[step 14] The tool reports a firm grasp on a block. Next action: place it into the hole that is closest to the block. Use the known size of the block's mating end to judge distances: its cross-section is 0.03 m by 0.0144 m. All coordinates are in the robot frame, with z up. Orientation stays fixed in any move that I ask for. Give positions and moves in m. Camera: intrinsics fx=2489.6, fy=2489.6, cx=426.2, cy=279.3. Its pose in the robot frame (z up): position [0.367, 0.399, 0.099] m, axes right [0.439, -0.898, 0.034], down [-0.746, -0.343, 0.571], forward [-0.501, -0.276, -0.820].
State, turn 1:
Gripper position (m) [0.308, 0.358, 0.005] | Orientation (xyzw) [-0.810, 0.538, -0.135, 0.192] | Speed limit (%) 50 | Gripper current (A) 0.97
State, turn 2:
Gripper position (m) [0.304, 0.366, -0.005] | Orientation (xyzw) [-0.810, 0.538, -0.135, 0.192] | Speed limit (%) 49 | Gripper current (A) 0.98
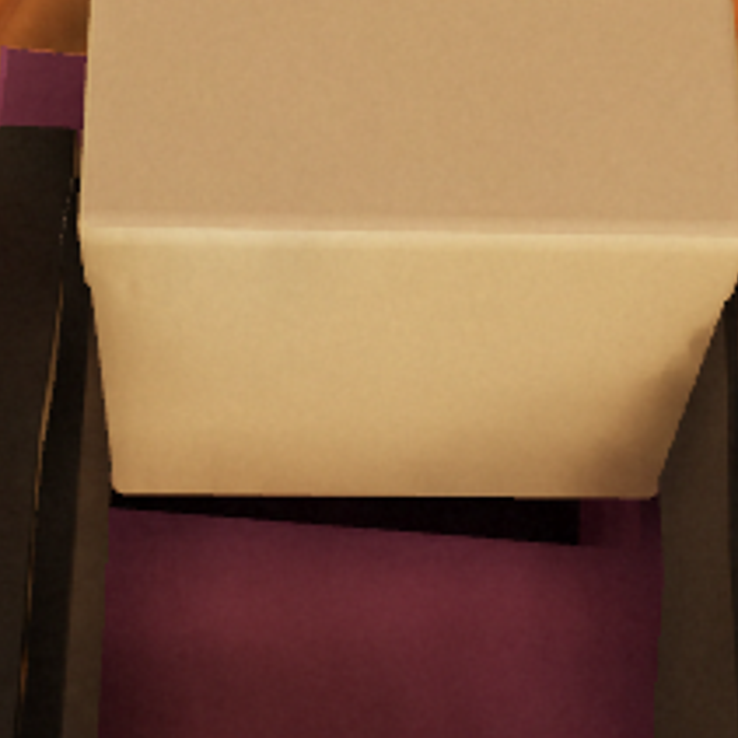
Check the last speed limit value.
49%

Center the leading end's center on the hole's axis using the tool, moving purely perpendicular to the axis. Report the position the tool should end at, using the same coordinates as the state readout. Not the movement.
[0.304, 0.366, -0.005]
